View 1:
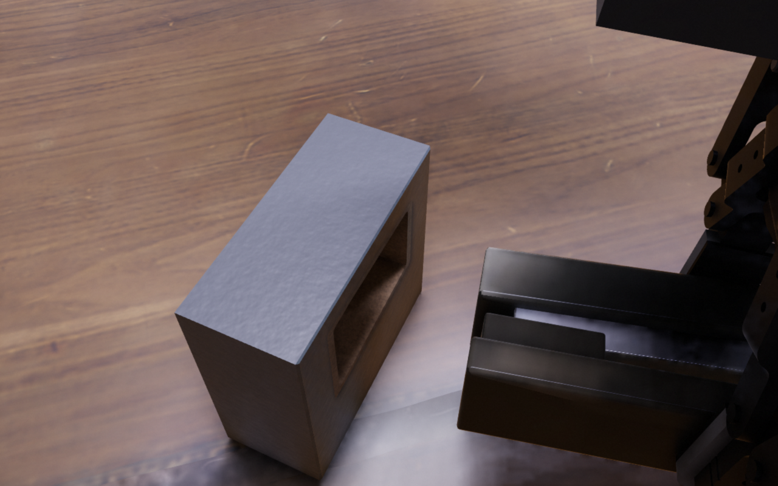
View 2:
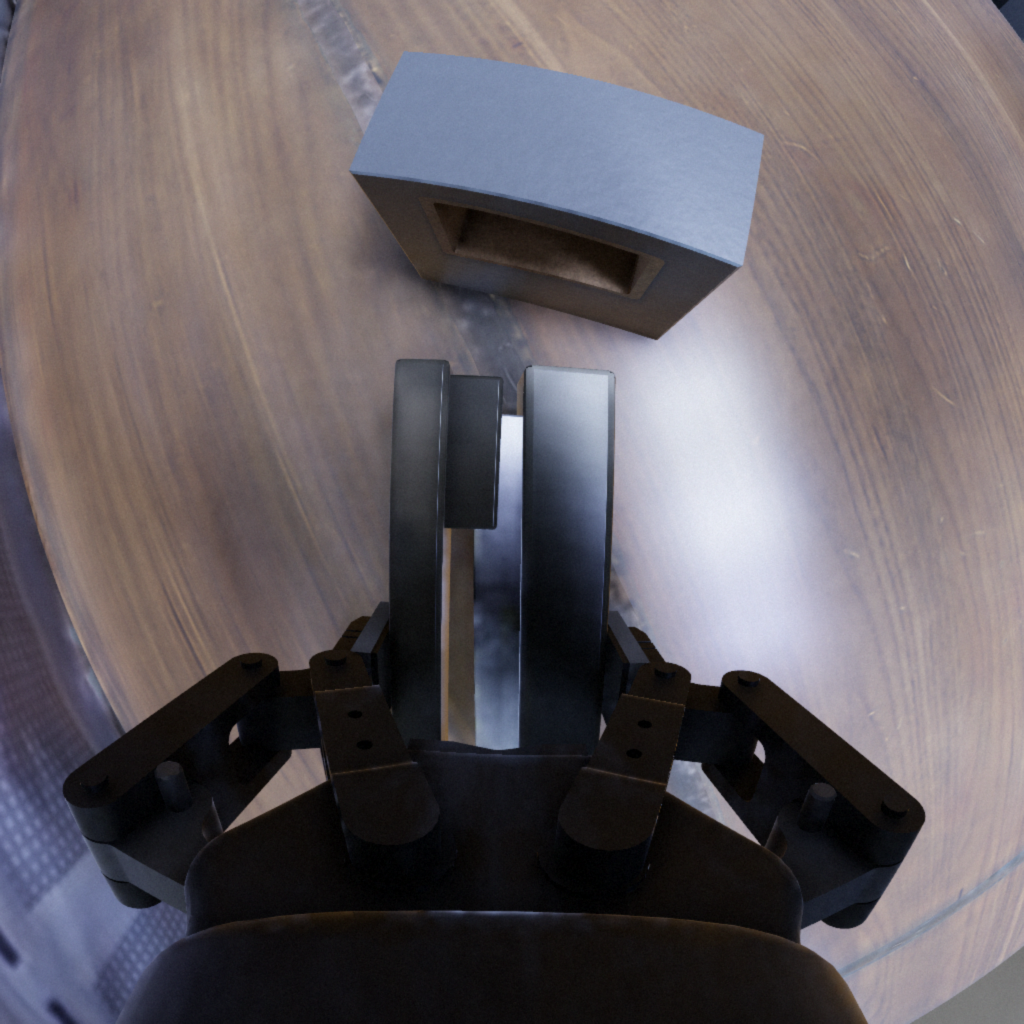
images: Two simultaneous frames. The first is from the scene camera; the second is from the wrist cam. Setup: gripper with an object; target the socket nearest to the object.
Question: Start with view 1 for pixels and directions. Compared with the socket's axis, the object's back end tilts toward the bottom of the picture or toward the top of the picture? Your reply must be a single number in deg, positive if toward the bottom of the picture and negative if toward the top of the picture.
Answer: -11.0

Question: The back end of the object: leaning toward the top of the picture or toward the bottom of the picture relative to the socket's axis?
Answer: up

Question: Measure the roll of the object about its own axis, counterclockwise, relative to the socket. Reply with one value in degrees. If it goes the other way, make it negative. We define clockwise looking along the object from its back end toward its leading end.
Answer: -5.2

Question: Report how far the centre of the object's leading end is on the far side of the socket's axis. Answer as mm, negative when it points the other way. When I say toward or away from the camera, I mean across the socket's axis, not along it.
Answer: -0.4

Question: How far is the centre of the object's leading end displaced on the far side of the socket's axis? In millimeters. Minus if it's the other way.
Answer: -0.4

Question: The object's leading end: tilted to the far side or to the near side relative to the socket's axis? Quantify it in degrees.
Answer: near side, 6.8 degrees

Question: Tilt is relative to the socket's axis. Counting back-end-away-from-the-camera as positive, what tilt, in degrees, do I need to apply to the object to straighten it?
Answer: -6.8 degrees
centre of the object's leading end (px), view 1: [471, 333]
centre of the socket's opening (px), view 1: [374, 295]
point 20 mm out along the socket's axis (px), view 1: [428, 316]
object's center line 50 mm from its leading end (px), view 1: [628, 361]
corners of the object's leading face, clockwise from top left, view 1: [487, 239], [466, 370], [455, 430], [476, 304]
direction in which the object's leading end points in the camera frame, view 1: [-0.98, -0.16, 0.13]
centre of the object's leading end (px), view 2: [505, 371]
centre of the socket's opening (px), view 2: [540, 251]
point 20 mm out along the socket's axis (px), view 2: [521, 317]
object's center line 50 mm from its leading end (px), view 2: [496, 560]
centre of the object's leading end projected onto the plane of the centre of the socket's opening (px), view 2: [540, 250]
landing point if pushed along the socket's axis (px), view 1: [374, 295]
